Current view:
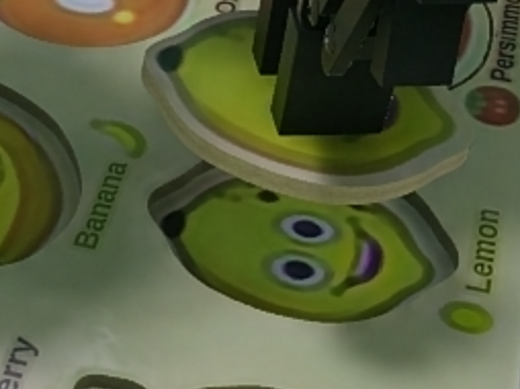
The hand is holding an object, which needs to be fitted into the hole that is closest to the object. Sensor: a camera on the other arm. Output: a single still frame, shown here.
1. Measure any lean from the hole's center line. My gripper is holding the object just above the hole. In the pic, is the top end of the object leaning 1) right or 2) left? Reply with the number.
1
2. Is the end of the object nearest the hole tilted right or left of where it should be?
left
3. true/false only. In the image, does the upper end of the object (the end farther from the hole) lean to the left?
false
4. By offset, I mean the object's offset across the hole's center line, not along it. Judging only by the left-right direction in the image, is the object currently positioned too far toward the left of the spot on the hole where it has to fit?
Yes
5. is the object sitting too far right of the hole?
no
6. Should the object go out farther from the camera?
Yes
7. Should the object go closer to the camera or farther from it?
Farther
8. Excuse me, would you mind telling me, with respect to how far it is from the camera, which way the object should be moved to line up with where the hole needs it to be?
Farther from the camera
